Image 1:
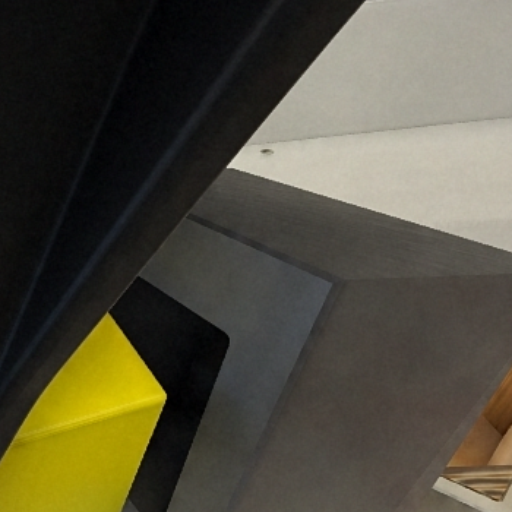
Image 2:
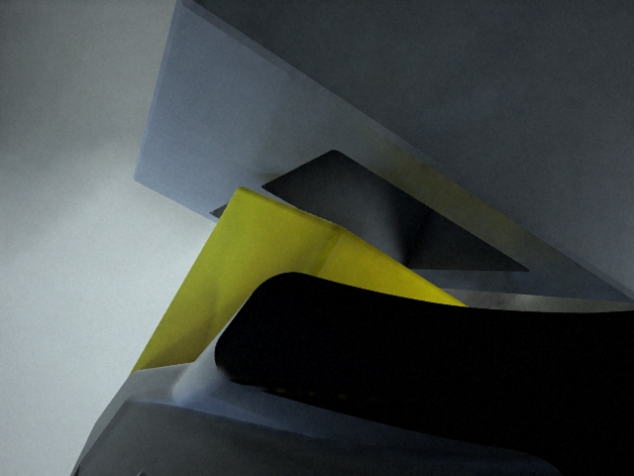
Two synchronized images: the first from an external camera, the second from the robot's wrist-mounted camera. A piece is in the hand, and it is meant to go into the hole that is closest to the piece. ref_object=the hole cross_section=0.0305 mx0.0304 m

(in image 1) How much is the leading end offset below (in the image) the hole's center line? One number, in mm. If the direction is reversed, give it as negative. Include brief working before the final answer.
Leading end at [92, 388], hole at [125, 387]
Gap along the axis ≈ 4.6 mm
Pushed straight in, it lands at [119, 385]
Its miss has a component of 3.2 px up in the image
Scale that way ≈ 6.89 px/mm
Offset = 3.2 / 6.89 = 0.5 mm
Final answer: -0.5
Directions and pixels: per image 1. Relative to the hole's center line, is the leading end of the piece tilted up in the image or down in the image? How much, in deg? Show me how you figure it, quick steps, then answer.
Leading end at [92, 388]
10 mm back along its center line: [27, 407]
If it were straight, that would be at [28, 397]
The difference has a component of 10.0 px down in the image
At about 7.34 px/mm, that's 10.0 / 7.34 = 1.4 mm
Its tail end leans asin(1.4 / 10) = 8° that way, so its leading end points up in the image
Final answer: up, 8 deg
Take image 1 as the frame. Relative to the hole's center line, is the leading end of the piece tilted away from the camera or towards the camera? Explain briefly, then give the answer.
If it were straight, the piece would be seen about 60° from end-on
It's seen about 67° from end-on
Its tail end leans 67 - 60 = 7° away from the camera, so its leading end points towards the camera
Final answer: towards
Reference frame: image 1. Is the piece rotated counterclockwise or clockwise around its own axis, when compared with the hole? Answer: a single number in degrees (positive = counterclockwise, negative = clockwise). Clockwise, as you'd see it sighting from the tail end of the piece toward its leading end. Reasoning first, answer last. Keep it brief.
Across its leading end, its midline runs from [52, 323] to [141, 468]
Matched to the hole, that would run from [51, 343] to [145, 449]
So it's rolled about 15° clockwise
Final answer: -15
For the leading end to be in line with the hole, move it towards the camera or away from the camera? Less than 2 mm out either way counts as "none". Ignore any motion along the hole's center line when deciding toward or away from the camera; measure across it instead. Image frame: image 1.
none
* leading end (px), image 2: [356, 247]
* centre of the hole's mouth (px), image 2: [379, 223]
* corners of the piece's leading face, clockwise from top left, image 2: [238, 183], [340, 224], [490, 319], [366, 260]
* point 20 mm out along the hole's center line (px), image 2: [322, 353]
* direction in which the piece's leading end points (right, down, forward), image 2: [0.49, -0.87, 0.04]
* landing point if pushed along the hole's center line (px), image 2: [369, 219]
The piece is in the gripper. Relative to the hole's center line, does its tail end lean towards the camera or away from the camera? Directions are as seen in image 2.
away
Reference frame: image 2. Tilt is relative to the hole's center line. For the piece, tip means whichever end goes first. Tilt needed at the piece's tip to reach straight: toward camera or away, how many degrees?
Away, 9°
